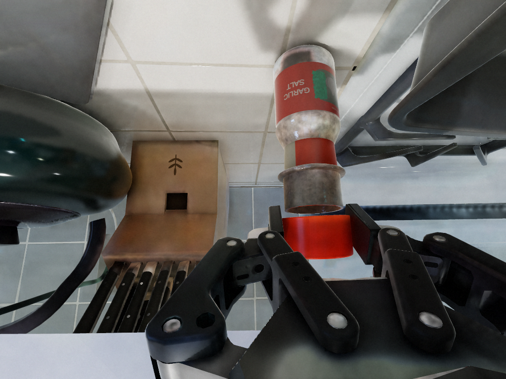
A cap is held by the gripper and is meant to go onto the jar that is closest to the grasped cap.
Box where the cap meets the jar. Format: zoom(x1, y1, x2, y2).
zoom(260, 150, 400, 290)
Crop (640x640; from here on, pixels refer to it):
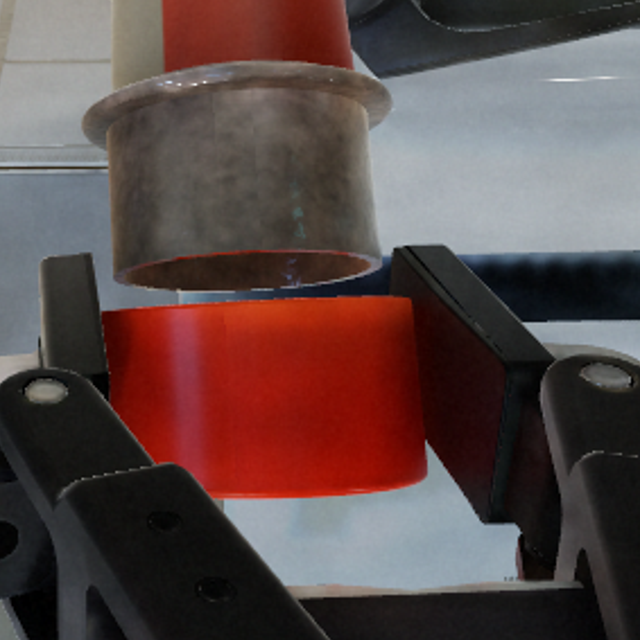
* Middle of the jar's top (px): (244,273)
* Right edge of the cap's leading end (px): (409,298)
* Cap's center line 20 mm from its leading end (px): (258,454)
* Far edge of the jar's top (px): (246,291)
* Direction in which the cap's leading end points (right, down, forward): [-0.04, -0.99, 0.15]
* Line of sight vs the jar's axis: 81°
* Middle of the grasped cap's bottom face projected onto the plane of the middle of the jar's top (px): (244,266)
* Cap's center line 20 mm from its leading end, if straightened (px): (258,454)
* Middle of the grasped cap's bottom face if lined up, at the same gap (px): (247,311)

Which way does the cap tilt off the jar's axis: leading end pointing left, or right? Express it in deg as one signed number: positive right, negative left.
0

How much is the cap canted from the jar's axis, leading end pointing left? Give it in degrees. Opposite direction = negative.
0

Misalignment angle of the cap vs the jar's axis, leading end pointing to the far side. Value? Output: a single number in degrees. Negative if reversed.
-5

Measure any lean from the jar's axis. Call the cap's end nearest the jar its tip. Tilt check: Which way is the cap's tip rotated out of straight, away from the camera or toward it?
The tip is rotated 5° toward the camera.

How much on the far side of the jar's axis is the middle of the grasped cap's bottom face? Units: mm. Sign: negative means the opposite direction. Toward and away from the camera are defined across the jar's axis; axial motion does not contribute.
-6
